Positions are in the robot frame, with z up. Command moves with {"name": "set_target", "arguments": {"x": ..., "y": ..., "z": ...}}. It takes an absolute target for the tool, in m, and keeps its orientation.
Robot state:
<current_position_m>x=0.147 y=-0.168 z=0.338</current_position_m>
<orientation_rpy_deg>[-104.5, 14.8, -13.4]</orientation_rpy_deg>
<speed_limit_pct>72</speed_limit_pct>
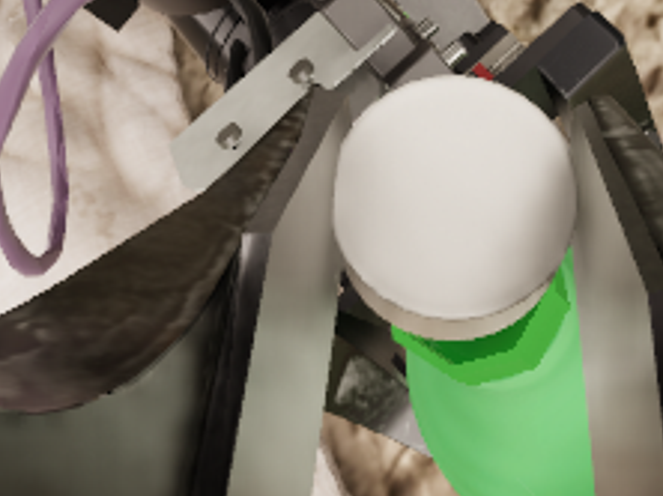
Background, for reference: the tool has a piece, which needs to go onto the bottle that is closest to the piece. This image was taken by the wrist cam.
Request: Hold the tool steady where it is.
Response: {"name": "set_target", "arguments": {"x": 0.147, "y": -0.168, "z": 0.338}}

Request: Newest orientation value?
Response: [-104.5, 14.8, -13.4]
